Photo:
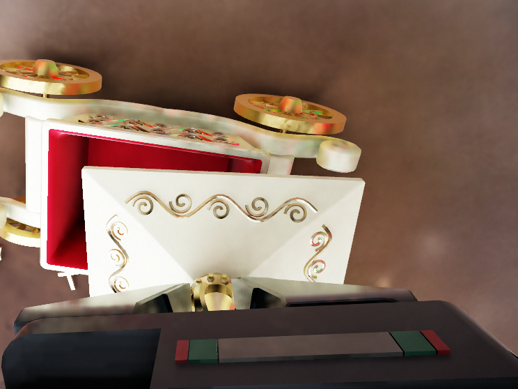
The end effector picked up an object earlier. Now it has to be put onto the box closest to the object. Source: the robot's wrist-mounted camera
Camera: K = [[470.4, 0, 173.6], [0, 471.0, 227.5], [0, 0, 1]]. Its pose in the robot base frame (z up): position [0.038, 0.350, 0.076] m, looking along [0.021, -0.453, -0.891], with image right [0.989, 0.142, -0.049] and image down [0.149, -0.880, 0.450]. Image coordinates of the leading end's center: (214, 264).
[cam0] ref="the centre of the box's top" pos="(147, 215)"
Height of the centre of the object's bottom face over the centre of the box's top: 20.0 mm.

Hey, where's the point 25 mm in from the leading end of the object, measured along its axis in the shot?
(215, 302)
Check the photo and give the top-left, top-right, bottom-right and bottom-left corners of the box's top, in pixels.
(41, 118), (272, 154), (236, 297), (39, 268)
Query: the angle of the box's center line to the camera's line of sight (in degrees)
26.0°
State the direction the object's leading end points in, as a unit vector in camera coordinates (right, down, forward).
[0.06, -0.44, 0.90]
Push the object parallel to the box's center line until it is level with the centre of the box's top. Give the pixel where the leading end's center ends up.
(213, 240)
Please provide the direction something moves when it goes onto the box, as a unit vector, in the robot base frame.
[0.00, 0.00, -1.00]
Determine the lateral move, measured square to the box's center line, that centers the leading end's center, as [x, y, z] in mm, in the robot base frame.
[-29.1, 7.0, 0.0]
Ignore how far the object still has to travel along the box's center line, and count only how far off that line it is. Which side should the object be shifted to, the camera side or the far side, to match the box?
The camera side, 9.2 mm.
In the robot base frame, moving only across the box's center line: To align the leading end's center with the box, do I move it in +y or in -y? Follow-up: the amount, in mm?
+y, 7.0 mm
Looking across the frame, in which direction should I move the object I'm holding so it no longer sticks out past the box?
To the left.
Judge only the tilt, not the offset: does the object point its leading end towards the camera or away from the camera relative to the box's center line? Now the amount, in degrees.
Away, 0.6°
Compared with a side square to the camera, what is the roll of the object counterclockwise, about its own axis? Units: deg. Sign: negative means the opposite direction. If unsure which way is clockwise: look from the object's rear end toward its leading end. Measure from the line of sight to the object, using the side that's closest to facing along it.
-4.8
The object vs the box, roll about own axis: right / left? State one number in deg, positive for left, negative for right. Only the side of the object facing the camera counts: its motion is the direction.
6.8
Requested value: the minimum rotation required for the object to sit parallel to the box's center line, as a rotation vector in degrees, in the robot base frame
[0, 1, 0]
